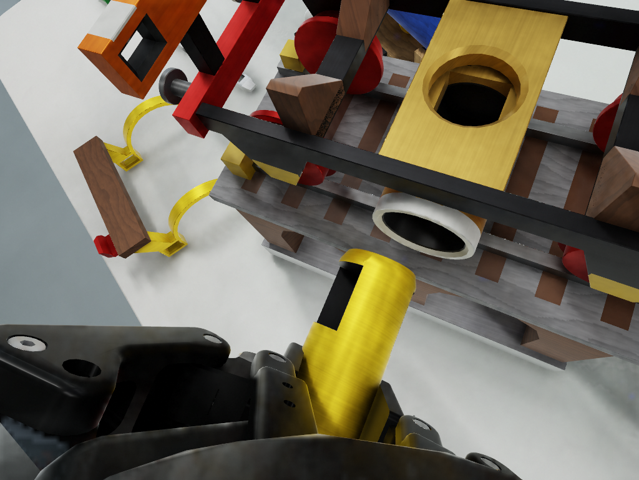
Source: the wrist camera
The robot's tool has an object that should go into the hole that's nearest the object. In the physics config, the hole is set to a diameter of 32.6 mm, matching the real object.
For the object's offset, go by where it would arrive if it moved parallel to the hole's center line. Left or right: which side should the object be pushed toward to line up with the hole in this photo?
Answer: right
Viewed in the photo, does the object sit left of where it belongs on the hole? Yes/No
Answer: Yes
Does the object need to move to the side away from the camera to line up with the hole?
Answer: No
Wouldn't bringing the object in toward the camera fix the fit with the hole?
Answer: Yes
